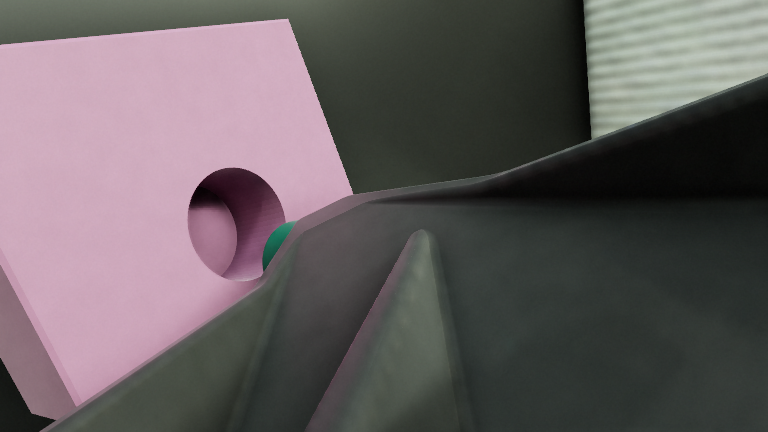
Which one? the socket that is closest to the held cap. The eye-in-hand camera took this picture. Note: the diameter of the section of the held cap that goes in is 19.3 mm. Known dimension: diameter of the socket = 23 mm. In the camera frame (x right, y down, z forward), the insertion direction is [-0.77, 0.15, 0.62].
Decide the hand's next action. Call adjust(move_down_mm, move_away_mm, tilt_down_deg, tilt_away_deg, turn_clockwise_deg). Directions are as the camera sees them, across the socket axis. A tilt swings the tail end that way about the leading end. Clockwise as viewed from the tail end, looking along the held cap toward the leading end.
adjust(-9.5, -10.2, -4, 6, 0)
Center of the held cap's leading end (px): [295, 260]
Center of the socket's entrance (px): [241, 223]
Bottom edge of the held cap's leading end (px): [301, 300]
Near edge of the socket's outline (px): [188, 231]
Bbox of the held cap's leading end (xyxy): [260, 221, 327, 301]
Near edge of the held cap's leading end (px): [261, 268]
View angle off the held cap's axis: 35.9 degrees
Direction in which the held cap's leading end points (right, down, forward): [-0.72, 0.07, 0.69]
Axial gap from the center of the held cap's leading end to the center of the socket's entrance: 2.4 mm
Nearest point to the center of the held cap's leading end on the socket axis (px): [248, 222]
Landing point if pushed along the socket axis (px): [288, 261]
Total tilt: 6.9 degrees
